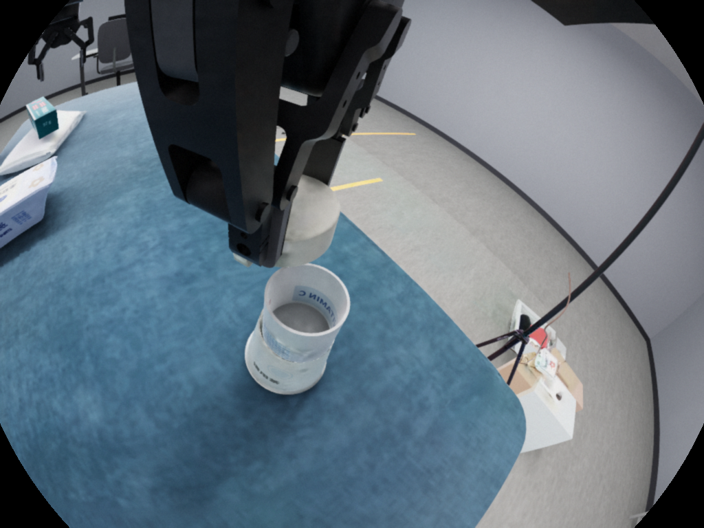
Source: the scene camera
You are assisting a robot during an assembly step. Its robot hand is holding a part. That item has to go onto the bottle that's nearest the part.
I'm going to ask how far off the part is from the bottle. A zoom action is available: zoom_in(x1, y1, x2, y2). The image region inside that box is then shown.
zoom_in(190, 190, 390, 390)
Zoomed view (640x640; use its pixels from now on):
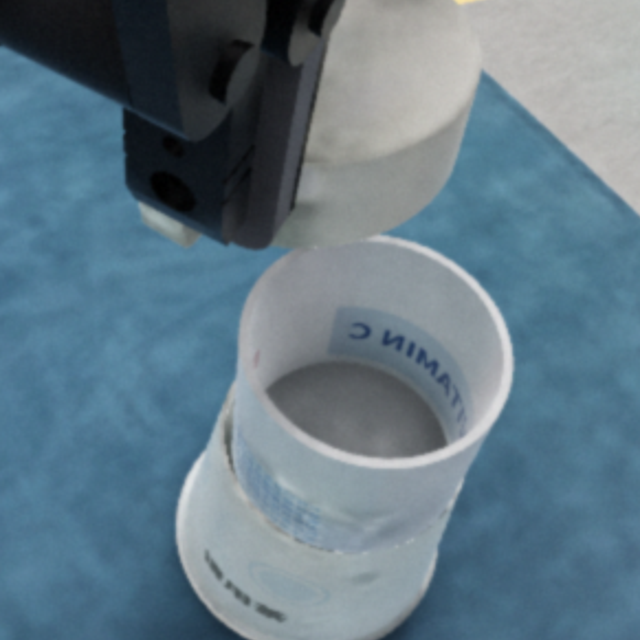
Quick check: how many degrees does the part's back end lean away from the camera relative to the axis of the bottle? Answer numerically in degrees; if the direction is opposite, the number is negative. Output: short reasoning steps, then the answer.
Lower end at (302, 124)
10 mm back along its center line: (304, 79)
If it were straight, that would be at (310, 78)
The difference has a component of 1.4 px toward the camera
At about 4.03 px/mm, that's 1.4 / 4.03 = 0.3 mm
Its back end leans asin(0.3 / 10) = 2° that way, so its lower end points away from the camera
Answer: -2
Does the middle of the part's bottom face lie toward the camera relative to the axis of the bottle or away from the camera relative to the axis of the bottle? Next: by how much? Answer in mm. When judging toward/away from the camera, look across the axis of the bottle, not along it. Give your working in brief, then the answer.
Lower end at (302, 124), bottle at (378, 340)
Gap along the axis ≈ 24.6 mm
Pushed straight on, it lands at (287, 220)
Its miss has a component of 99.2 px away from the camera
Scale that way ≈ 4.4 px/mm
Offset = 99.2 / 4.4 = 22.5 mm
Answer: away, 22.5 mm
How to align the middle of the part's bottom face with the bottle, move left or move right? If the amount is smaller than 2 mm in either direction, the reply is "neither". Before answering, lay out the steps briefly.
Lower end at (302, 124), bottle at (378, 340)
Gap along the axis ≈ 24.6 mm
Pushed straight on, it lands at (287, 220)
Its miss has a component of 113.6 px left
Scale that way ≈ 5.53 px/mm
Offset = 113.6 / 5.53 = 20.5 mm
Answer: right
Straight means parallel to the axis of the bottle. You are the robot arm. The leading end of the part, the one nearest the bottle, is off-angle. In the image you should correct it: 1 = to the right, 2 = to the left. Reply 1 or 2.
2
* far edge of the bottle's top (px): (394, 235)
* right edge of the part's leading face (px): (458, 149)
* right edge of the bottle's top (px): (514, 367)
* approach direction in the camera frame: [-0.29, 0.64, 0.71]
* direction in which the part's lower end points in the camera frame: [-0.21, 0.63, 0.75]
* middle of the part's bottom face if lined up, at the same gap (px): (406, 252)
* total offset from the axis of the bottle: 30.5 mm
